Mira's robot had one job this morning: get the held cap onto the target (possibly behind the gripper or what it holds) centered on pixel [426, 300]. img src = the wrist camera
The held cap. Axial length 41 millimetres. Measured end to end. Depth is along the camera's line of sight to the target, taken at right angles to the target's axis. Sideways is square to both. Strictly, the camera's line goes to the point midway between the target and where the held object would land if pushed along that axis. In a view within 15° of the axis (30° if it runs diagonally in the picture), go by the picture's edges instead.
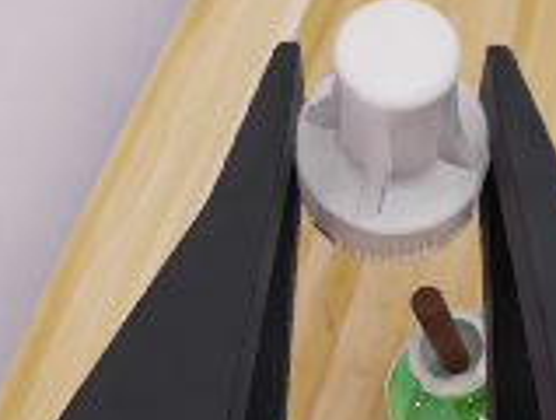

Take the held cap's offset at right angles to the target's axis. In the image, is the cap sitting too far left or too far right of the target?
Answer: Right
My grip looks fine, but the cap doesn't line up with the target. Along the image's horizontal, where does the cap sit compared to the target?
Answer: To the right of it.
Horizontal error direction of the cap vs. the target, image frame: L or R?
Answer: R
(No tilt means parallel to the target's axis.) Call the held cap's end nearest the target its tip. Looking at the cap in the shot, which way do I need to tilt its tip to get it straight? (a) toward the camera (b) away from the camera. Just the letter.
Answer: a
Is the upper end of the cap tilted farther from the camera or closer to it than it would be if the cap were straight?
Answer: closer
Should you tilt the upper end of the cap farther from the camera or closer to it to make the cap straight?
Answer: farther
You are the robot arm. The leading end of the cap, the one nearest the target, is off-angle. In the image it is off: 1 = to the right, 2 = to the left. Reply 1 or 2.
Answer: 2
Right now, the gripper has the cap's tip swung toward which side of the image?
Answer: Left
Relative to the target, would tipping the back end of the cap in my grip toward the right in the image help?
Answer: No
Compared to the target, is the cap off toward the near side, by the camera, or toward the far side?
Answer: Toward the near side, 6.8 mm.
